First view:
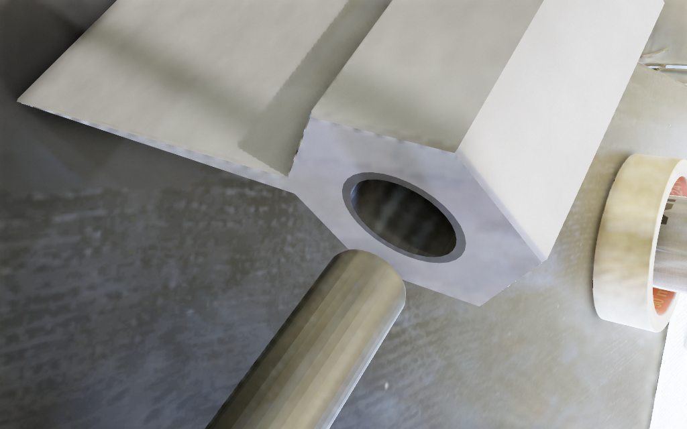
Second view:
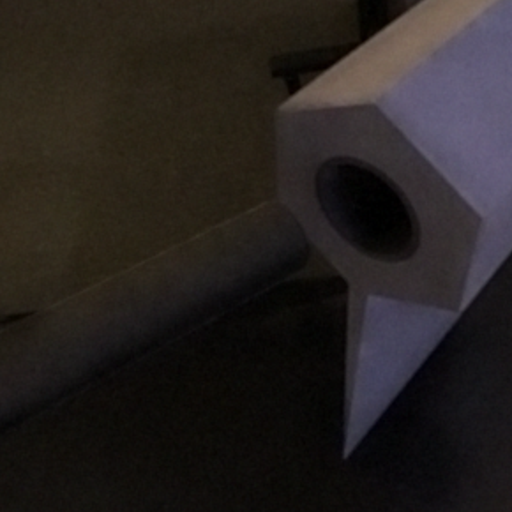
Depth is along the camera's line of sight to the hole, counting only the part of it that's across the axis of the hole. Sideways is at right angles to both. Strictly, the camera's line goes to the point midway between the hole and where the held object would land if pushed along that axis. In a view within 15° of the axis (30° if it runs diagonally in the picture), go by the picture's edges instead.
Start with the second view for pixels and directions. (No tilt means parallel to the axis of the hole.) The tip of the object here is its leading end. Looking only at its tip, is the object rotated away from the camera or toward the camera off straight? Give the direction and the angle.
Toward the camera, 4°
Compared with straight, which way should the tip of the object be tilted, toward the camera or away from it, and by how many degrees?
Away from the camera, 4°
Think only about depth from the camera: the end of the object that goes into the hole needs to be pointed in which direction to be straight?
Away from the camera
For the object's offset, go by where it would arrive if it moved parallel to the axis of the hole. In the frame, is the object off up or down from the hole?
up
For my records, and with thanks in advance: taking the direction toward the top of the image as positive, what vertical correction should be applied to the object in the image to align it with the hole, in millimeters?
-3.9 mm
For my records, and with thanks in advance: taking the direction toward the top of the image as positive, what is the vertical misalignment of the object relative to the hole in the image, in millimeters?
+3.9 mm
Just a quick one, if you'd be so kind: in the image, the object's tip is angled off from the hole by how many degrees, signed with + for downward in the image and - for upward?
+13°
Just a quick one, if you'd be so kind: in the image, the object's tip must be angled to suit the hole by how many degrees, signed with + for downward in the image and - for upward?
-13°
